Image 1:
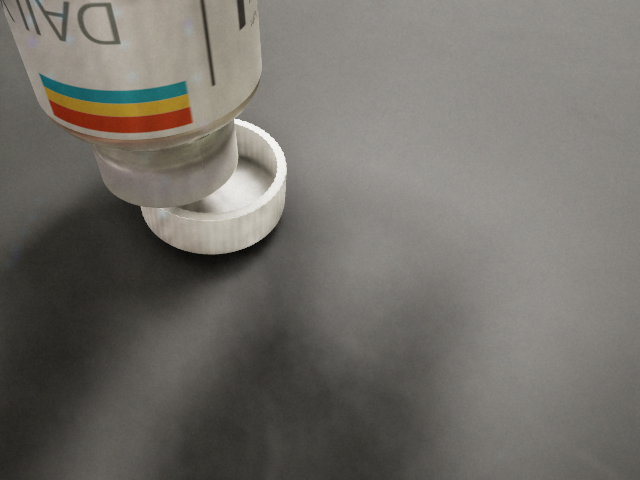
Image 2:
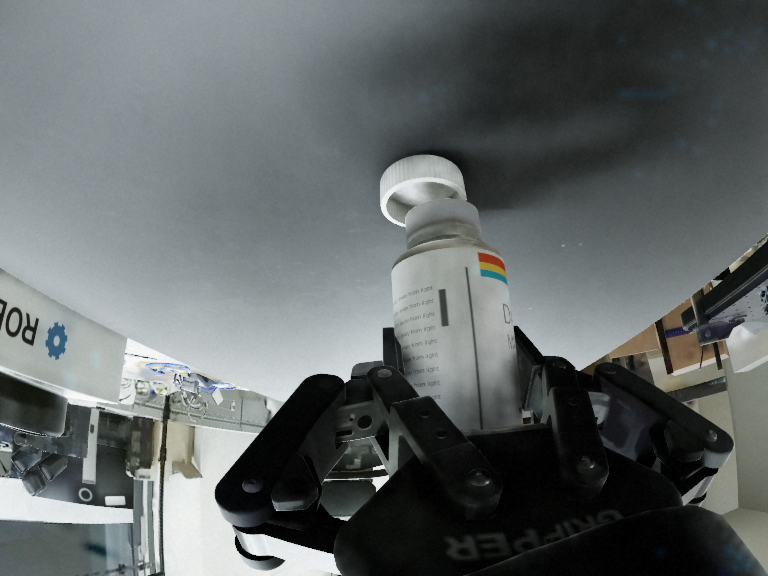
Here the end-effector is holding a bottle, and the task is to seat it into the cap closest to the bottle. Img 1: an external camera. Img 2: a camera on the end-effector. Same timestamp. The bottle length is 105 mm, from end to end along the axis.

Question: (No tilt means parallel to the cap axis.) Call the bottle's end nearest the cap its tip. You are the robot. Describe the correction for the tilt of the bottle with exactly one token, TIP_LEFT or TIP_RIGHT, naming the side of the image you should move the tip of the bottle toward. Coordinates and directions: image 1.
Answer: TIP_LEFT

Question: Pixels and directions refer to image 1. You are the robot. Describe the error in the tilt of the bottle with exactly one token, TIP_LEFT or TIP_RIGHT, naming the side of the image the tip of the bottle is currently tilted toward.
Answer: TIP_RIGHT

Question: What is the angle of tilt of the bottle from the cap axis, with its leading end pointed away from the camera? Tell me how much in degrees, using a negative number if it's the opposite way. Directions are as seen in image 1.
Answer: -3

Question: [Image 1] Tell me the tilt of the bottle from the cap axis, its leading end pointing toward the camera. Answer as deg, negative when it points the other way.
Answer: 3

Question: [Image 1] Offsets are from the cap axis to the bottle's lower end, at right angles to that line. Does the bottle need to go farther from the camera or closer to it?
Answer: Farther from the camera, by 0.7 mm.
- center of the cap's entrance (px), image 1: (211, 164)
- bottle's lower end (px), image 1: (170, 160)
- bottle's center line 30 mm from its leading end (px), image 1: (148, 57)
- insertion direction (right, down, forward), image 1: [-0.08, 0.64, 0.77]
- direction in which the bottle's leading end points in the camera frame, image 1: [-0.01, 0.67, 0.74]
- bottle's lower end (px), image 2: (441, 218)
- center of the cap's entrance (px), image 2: (423, 205)
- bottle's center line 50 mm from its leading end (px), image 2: (453, 322)
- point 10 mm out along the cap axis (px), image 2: (425, 223)
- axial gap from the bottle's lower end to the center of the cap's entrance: 3.2 mm
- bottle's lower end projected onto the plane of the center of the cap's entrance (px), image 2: (441, 212)
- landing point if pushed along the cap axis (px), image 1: (171, 168)

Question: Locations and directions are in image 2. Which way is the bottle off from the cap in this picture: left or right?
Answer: right

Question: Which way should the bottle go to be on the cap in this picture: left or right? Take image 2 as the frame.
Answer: left
